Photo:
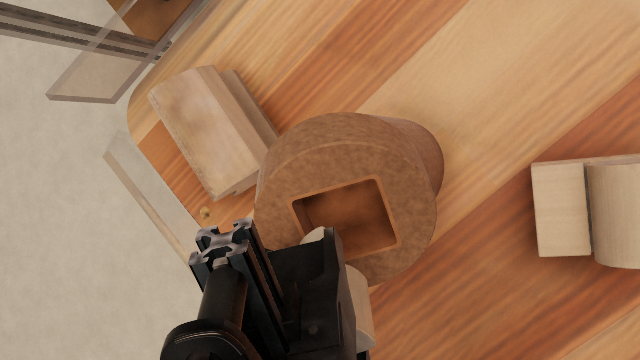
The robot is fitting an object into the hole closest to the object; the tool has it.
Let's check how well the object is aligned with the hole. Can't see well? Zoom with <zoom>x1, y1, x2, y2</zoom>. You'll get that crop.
<zoom>190, 60, 490, 360</zoom>
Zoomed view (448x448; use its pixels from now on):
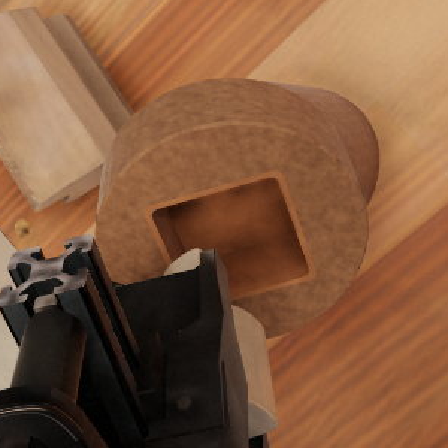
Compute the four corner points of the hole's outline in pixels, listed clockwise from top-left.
(149, 211), (275, 172), (310, 274), (193, 308)
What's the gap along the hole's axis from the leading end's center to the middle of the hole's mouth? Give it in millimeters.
12 mm
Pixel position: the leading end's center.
(179, 316)
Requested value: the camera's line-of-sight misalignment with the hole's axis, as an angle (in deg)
36
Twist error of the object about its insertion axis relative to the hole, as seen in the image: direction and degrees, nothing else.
counterclockwise 14°
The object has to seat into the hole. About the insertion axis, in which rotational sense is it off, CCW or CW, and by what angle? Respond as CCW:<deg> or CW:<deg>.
CCW:14
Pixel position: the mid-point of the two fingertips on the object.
(181, 346)
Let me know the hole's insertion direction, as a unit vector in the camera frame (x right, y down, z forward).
[-0.03, -0.53, 0.85]
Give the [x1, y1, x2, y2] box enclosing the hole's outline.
[149, 172, 310, 308]
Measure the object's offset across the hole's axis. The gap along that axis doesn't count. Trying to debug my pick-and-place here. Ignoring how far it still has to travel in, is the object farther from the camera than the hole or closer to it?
Farther
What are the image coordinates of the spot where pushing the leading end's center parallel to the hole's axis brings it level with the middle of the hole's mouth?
(177, 276)
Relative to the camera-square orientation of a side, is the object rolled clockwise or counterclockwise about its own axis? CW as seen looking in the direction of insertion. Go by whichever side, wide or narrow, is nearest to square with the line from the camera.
Counterclockwise
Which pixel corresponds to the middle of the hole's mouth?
(232, 244)
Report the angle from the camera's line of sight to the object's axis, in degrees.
40
